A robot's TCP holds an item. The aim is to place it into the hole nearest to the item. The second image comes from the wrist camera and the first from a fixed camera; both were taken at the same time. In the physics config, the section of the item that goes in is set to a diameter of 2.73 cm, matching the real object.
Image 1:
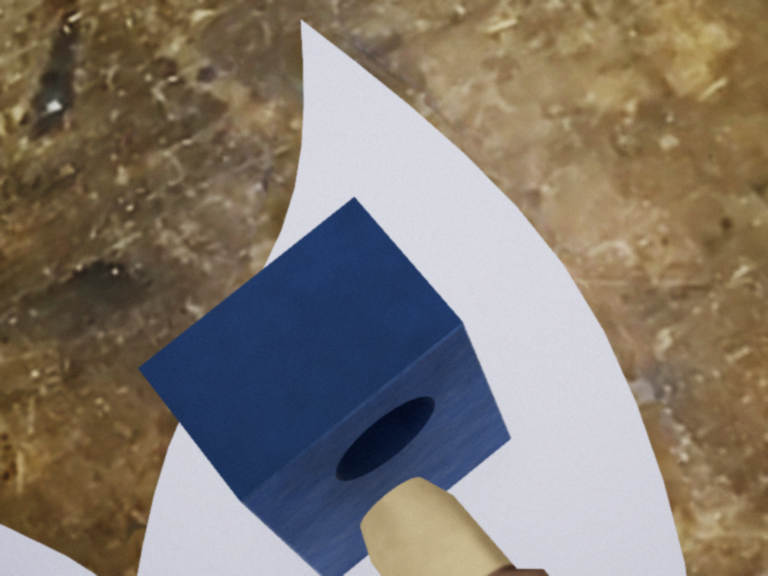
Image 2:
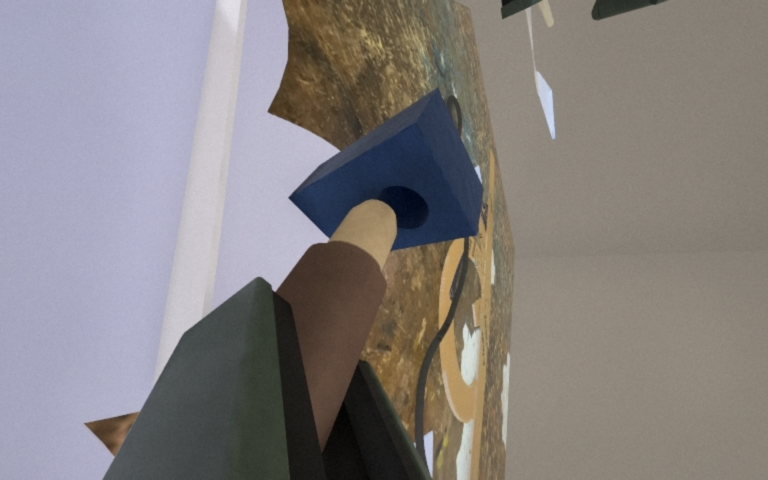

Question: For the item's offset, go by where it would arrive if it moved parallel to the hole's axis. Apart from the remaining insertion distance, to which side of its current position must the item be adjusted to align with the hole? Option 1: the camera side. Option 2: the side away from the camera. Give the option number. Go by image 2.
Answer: 2
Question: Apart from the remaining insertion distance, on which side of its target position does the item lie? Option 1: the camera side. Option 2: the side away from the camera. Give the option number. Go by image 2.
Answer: 1
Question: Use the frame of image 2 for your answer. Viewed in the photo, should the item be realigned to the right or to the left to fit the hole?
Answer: Right
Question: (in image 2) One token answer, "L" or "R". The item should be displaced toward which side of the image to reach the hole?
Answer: R
